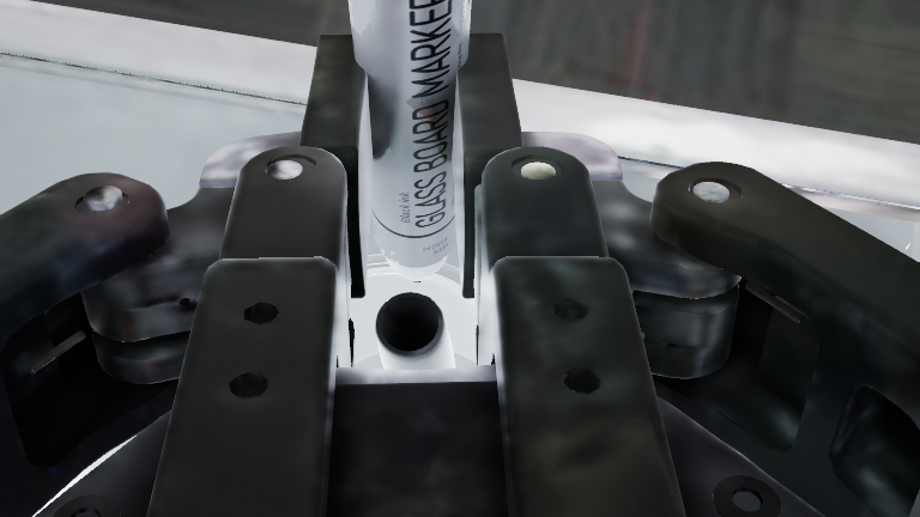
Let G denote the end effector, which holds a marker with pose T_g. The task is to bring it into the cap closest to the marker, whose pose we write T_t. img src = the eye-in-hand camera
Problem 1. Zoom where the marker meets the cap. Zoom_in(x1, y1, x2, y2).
zoom_in(350, 190, 560, 400)
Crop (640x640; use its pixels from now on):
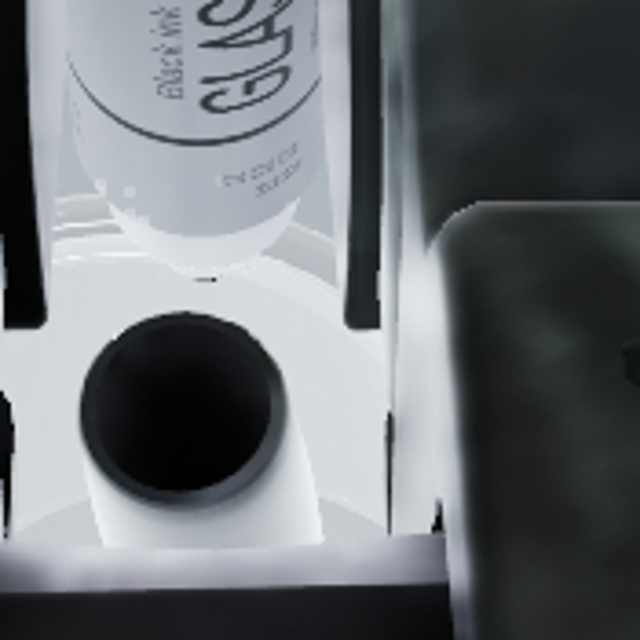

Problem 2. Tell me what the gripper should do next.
Swing the marker's tail end 4 deg to the left, pivoting on its bottom. Move the marker 4 mm to the left. Then slide it straight in.

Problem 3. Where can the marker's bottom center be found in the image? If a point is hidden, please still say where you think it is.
[205, 272]

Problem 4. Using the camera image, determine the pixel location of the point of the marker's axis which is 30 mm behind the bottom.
[200, 77]

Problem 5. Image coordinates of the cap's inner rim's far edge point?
[163, 326]

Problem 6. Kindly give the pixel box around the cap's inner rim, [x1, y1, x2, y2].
[92, 324, 270, 492]

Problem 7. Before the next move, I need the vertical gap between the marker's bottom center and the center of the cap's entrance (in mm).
28 mm

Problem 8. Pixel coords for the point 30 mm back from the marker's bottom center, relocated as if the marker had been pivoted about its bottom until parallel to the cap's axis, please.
[165, 80]

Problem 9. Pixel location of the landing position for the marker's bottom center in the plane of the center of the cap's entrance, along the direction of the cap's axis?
[235, 410]
